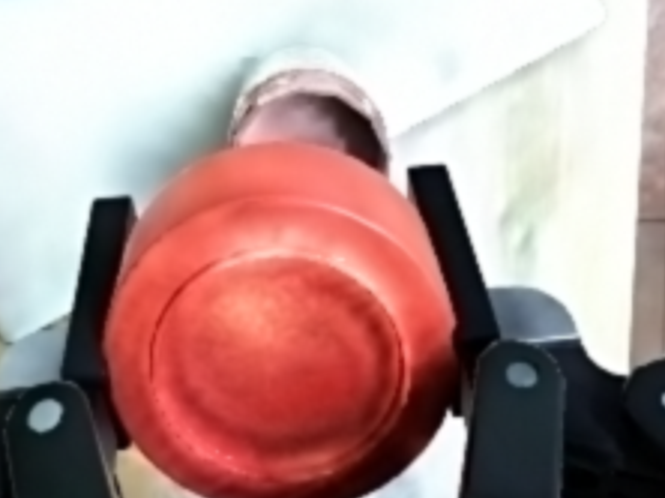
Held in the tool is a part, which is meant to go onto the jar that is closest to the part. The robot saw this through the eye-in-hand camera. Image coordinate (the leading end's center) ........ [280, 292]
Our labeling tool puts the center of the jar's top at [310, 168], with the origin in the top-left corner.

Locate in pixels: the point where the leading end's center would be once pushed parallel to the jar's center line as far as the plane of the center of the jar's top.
[280, 150]

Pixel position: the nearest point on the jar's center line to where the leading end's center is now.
[332, 322]

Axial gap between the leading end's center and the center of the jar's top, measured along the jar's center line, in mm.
Unclear when looking along the axis: probably 96 to 123 mm. A look from the side would settle it.

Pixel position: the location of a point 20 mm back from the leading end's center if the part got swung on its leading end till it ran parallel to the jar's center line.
[280, 344]

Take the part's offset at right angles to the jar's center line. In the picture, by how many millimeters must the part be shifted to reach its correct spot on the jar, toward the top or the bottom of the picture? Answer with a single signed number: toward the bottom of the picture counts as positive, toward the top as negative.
+5.2 mm

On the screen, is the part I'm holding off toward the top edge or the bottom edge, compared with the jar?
top

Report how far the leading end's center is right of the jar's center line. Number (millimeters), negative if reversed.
-9.1

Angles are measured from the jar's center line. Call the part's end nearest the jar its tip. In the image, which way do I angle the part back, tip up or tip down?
Tip down

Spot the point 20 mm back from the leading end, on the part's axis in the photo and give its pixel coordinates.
[280, 365]
